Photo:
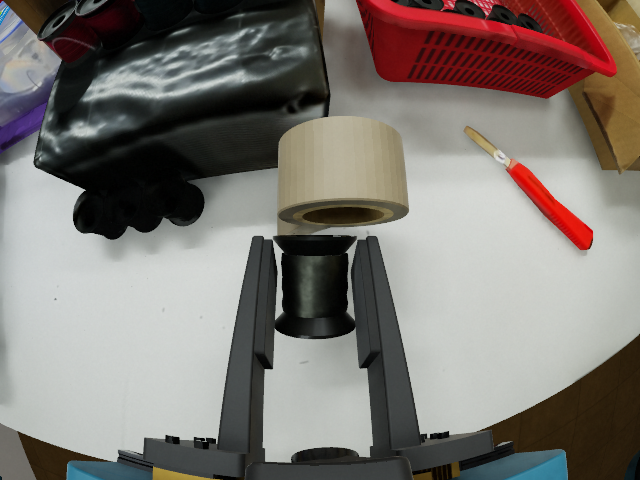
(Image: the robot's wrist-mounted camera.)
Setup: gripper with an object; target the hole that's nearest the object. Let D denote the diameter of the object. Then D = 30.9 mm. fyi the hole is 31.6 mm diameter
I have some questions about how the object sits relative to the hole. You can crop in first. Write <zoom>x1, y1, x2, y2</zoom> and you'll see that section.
<zoom>230, 150, 450, 370</zoom>
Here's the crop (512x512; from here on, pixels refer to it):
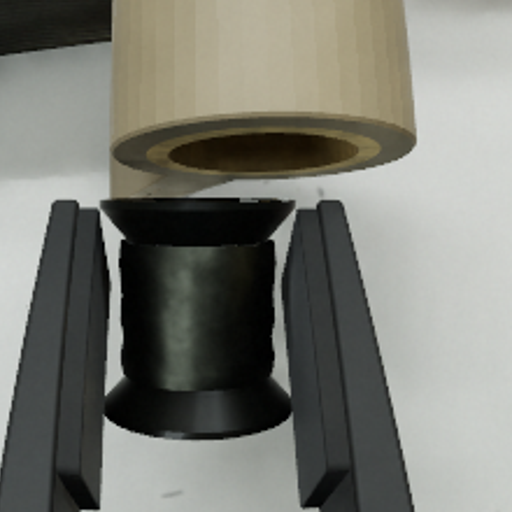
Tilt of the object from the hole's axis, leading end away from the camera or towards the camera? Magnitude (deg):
towards, 9°
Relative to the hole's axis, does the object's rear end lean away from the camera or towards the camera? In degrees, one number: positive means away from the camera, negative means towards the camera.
9
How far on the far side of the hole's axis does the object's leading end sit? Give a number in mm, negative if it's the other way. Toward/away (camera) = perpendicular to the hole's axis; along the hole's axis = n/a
-4.4
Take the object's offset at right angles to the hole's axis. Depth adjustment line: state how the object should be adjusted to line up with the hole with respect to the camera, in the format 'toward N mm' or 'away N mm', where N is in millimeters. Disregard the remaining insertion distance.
away 4.4 mm
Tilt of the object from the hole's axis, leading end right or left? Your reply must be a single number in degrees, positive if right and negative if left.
1
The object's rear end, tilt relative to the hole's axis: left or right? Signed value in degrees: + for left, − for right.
1
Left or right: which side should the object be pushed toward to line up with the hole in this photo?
right
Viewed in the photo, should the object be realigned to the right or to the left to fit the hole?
Right
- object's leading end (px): x=197, y=199
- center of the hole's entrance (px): x=263, y=155
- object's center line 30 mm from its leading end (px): x=197, y=383
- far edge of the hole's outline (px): x=259, y=172
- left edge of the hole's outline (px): x=168, y=157
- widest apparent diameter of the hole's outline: 191 px
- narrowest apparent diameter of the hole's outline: 39 px
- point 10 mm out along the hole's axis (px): x=265, y=215
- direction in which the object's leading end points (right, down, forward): [0.00, -1.00, -0.03]
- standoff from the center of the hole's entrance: 7.8 mm
